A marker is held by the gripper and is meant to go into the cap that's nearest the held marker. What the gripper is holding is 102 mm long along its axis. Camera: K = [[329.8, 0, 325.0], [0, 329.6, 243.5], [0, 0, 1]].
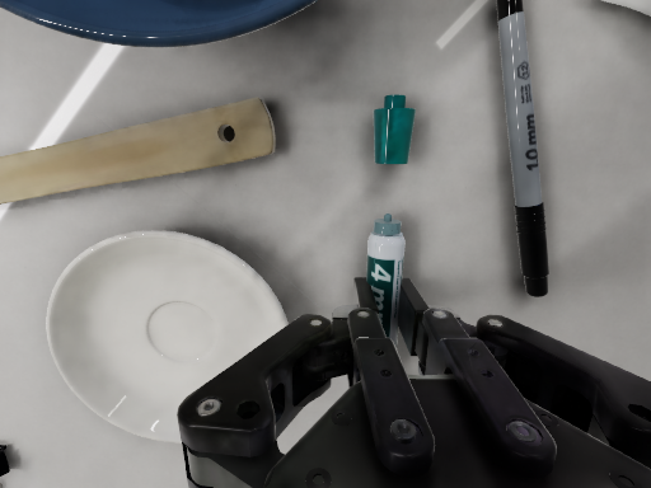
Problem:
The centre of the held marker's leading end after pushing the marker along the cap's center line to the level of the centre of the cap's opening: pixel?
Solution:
(391, 163)

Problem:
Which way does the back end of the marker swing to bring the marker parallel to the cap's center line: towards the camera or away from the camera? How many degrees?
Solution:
Away, 1.2 degrees

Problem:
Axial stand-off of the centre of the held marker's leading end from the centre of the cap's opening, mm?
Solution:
22.4 mm

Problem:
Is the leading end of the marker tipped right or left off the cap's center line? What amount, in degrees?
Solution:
Right, 0.1 degrees

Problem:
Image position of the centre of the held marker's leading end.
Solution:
(388, 213)

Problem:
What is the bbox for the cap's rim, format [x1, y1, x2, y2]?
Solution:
[376, 162, 406, 164]

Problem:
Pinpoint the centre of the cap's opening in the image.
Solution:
(391, 163)

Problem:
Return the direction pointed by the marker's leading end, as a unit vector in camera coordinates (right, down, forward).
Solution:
[0.01, -0.96, -0.27]

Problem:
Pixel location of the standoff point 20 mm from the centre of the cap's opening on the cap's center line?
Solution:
(388, 207)

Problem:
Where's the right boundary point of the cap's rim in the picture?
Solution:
(406, 163)

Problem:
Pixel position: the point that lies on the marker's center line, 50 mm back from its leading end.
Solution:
(381, 310)

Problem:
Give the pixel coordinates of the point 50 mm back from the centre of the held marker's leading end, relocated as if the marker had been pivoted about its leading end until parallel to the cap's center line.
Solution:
(382, 309)

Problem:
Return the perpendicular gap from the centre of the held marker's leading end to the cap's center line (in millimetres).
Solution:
2.5 mm

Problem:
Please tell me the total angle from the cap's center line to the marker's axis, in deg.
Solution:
1.2 degrees
